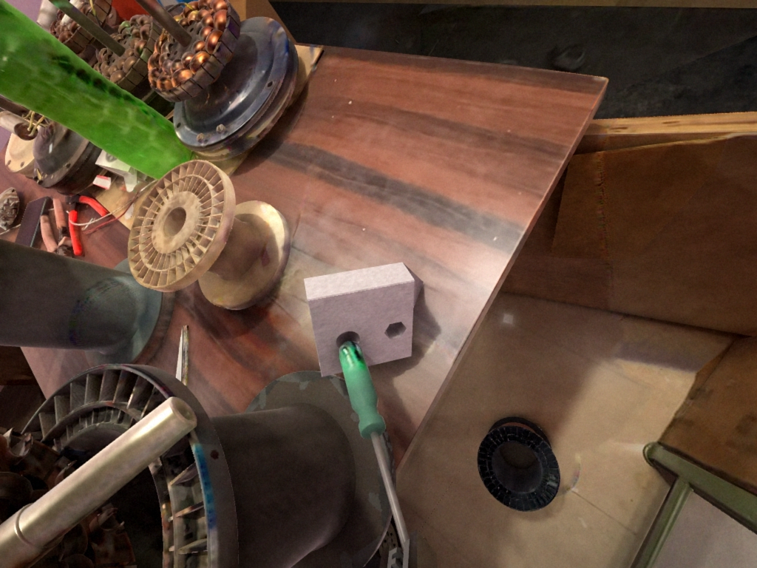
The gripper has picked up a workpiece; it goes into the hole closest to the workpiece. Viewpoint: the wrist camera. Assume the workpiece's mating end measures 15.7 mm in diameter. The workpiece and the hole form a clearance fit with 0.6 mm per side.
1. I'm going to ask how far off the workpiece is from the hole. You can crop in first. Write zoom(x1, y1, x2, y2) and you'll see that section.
zoom(300, 320, 410, 430)
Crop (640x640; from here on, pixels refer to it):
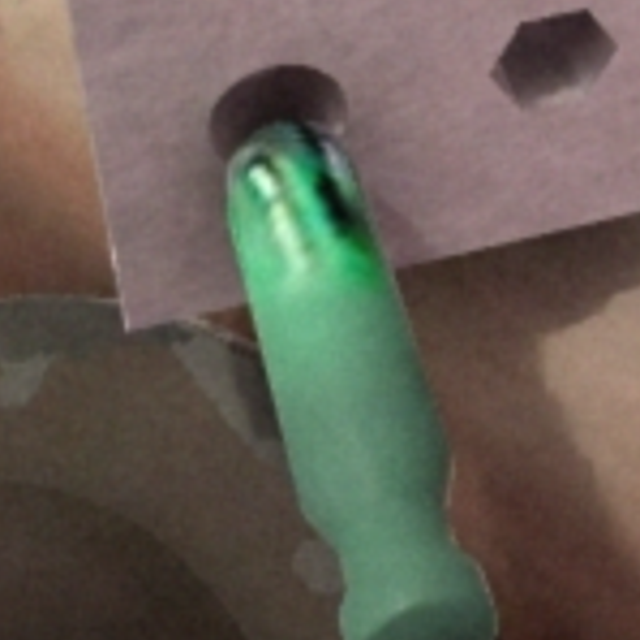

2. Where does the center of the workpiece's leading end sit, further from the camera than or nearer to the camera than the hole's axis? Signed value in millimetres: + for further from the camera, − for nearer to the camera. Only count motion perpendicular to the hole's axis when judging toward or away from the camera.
3.0

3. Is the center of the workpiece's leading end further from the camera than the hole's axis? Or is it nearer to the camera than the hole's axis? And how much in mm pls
3.0 mm further
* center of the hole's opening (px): (278, 120)
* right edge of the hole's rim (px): (347, 98)
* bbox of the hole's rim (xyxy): [207, 64, 348, 173]
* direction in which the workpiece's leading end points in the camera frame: [-0.28, -0.52, 0.81]
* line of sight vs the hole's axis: 44°
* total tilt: 1°
